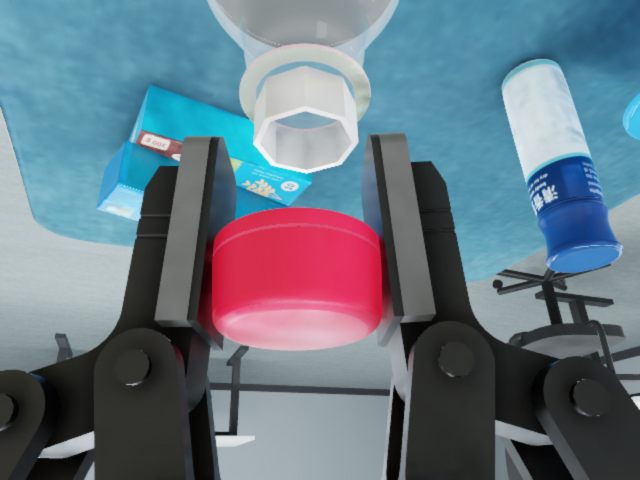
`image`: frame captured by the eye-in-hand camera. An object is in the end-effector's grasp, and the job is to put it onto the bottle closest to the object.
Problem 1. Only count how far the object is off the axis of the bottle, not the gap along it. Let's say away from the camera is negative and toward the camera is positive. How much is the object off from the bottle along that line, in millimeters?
+11.8 mm
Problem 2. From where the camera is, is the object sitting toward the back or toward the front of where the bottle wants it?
front
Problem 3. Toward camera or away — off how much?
11.8 mm toward the camera.
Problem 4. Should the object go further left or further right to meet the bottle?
right
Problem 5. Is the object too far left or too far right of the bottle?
left
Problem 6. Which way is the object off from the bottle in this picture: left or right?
left
